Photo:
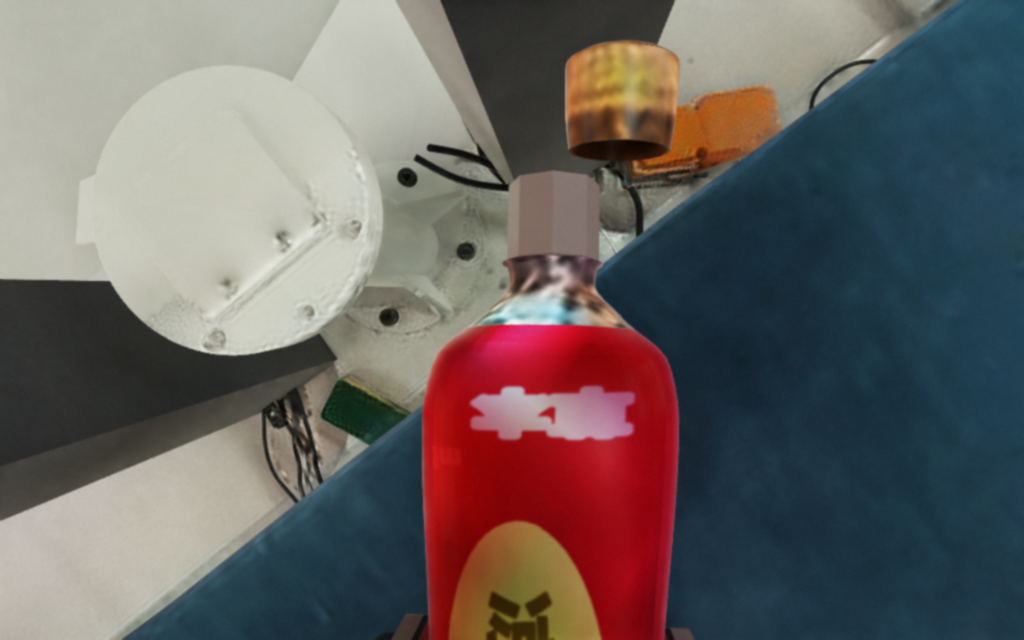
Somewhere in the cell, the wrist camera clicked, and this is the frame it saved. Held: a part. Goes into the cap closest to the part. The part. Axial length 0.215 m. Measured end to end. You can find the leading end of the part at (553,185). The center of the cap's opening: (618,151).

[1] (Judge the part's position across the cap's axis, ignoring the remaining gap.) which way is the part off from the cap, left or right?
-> left

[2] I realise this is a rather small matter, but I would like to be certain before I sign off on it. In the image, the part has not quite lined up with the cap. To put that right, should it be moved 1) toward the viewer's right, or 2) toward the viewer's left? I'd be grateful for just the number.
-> 1

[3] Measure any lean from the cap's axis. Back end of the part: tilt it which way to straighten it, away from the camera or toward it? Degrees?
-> Away from the camera, 8°

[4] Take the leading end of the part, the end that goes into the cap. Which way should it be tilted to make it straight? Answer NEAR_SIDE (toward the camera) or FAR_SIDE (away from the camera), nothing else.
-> NEAR_SIDE

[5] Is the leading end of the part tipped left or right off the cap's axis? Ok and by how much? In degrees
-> Left, 1°

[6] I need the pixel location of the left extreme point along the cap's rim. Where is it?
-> (571,150)

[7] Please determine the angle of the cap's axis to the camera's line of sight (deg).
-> 78°

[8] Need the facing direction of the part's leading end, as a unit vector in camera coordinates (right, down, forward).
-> [0.02, -0.99, 0.10]

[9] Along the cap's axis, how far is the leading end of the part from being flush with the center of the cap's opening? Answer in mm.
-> 10.0 mm

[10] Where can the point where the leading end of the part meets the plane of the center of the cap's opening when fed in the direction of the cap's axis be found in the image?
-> (555,148)
